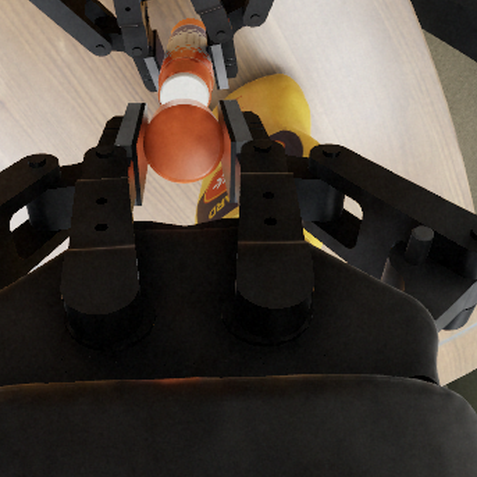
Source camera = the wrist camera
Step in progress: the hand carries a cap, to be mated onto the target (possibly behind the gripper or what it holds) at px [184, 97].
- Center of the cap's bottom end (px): (183, 133)
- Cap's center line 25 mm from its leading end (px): (184, 145)
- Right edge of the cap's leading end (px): (218, 137)
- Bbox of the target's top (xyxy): [159, 74, 208, 119]
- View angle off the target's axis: 25°
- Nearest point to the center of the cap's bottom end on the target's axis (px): (179, 132)
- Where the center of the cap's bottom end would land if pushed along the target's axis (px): (187, 97)
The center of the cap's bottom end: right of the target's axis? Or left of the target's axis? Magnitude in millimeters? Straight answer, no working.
Right, 2 mm
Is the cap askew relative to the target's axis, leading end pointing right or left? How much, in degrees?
Left, 1°
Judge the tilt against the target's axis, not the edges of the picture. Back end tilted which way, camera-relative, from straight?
Toward the camera.
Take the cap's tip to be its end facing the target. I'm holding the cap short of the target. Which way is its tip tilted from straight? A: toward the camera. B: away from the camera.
B
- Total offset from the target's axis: 2 mm
